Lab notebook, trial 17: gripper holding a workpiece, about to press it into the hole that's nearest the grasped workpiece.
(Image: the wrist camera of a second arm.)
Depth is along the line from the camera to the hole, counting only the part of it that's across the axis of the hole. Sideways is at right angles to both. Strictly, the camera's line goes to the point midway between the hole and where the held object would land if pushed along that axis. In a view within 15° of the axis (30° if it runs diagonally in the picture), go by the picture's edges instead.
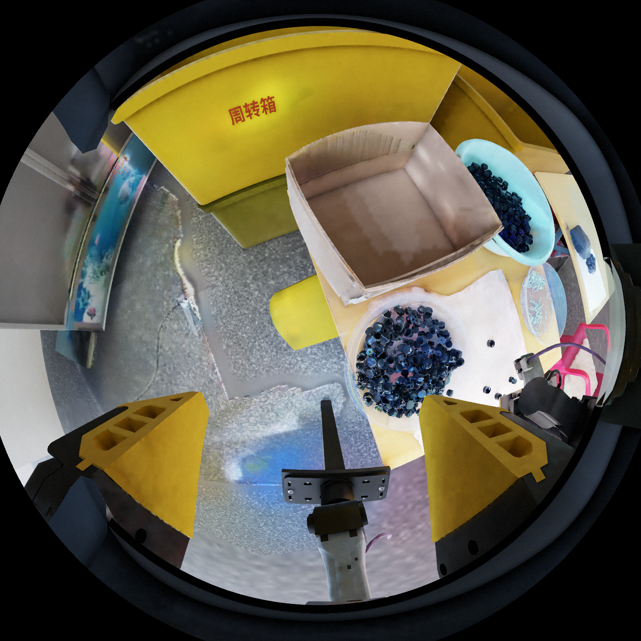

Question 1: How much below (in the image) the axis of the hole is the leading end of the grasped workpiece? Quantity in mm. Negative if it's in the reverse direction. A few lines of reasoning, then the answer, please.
Leading end at (503, 397), hole at (499, 397)
Gap along the axis ≈ 15.3 mm
Pushed straight in, it lands at (499, 395)
Its miss has a component of 1.2 px up in the image
Scale that way ≈ 0.46 px/mm
Offset = 1.2 / 0.46 = 2.6 mm
Answer: -2.6
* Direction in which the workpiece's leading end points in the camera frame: [0.11, 0.02, 0.99]
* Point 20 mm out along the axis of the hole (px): (505, 399)
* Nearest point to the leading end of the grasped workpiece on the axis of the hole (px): (503, 398)
